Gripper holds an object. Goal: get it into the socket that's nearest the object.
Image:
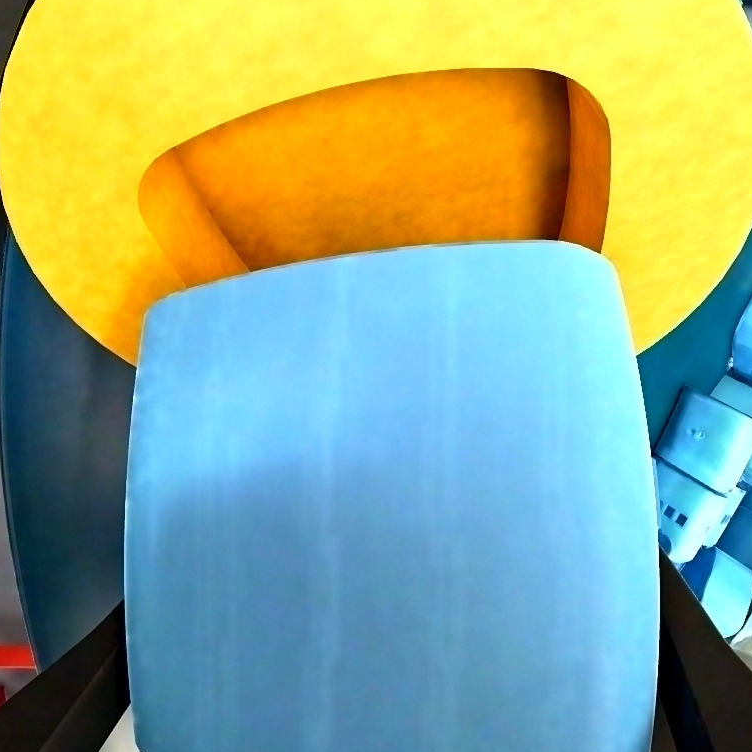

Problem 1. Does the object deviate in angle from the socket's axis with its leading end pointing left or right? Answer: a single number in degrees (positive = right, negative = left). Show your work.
Leading end at [394, 354]
50 mm back along its center line: [402, 632]
If it were straight, that would be at [404, 640]
The difference has a component of 2.8 px left
At about 6.2 px/mm, that's 2.8 / 6.2 = 0.5 mm
Its rear end leans asin(0.5 / 50) = 1° that way, so its leading end points right
=> 1
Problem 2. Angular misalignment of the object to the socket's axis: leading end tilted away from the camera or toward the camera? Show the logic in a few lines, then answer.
If it were straight, the object would be seen about 59° from end-on
It's seen about 70° from end-on
Its rear end leans 70 - 59 = 11° away from the camera, so its leading end points toward the camera
=> Toward
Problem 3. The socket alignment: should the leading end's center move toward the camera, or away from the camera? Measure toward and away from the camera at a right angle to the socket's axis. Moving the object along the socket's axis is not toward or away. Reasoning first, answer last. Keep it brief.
Leading end at [394, 354], socket at [394, 274]
Gap along the axis ≈ 10.9 mm
Pushed straight in, it lands at [391, 307]
Its miss has a component of 32.1 px away from the camera
Scale that way ≈ 3.26 px/mm
Offset = 32.1 / 3.26 = 9.8 mm
=> Toward
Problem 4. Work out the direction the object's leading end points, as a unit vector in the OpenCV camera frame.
[-0.02, -0.95, 0.30]
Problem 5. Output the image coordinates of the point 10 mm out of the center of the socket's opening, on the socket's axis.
[396, 319]
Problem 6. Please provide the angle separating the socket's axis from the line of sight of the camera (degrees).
50
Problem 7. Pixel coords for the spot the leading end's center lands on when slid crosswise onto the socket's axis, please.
[397, 324]
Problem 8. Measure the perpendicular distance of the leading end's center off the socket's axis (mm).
9.9
